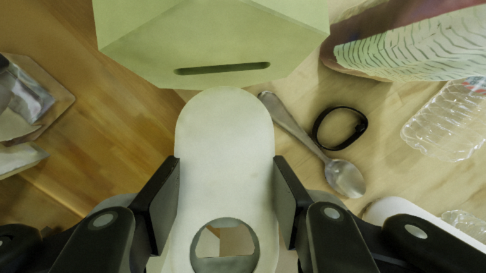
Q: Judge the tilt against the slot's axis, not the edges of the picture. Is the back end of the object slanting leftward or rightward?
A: It slants leftward.
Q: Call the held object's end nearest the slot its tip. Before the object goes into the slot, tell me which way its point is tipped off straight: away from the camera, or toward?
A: Away
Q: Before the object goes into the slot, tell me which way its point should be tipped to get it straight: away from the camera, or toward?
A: Toward
